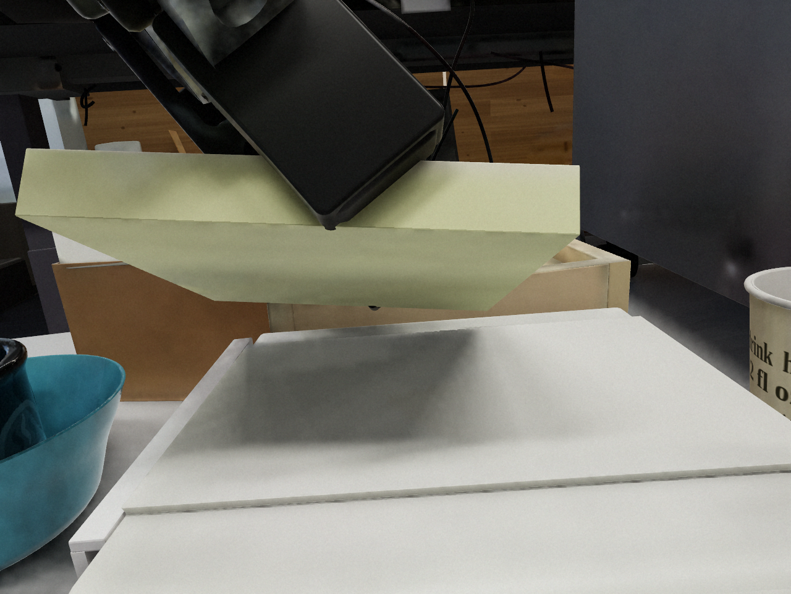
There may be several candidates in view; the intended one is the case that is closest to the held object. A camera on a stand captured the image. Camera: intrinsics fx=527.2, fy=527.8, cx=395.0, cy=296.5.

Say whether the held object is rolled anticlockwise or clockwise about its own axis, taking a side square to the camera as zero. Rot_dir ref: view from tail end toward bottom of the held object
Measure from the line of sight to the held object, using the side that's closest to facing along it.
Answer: Clockwise

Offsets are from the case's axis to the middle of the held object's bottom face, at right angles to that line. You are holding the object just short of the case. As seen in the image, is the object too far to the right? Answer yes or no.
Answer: No

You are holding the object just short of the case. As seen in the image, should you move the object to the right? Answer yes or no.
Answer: Yes

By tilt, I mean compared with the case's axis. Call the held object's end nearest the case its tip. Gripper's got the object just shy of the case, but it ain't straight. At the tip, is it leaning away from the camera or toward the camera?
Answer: Toward

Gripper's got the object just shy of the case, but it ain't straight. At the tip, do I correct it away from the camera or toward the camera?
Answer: Away

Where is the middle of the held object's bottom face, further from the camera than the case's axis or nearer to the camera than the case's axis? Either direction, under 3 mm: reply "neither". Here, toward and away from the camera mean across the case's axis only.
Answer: Nearer

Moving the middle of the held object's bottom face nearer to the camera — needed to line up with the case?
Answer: No

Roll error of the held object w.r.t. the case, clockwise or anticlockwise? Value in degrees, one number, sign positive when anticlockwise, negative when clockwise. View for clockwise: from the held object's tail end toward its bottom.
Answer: 0

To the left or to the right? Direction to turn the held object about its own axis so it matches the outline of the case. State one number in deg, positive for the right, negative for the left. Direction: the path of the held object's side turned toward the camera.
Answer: 0

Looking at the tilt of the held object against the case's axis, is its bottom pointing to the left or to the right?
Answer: Left

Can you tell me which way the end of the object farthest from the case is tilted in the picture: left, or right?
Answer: Right
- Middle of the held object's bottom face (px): [331, 279]
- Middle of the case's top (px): [441, 379]
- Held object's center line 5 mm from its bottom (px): [333, 256]
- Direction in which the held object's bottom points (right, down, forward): [-0.04, 0.99, -0.16]
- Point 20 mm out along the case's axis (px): [437, 294]
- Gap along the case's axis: 26.0 mm
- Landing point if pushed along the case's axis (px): [344, 394]
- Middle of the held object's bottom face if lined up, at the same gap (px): [435, 267]
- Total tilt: 26°
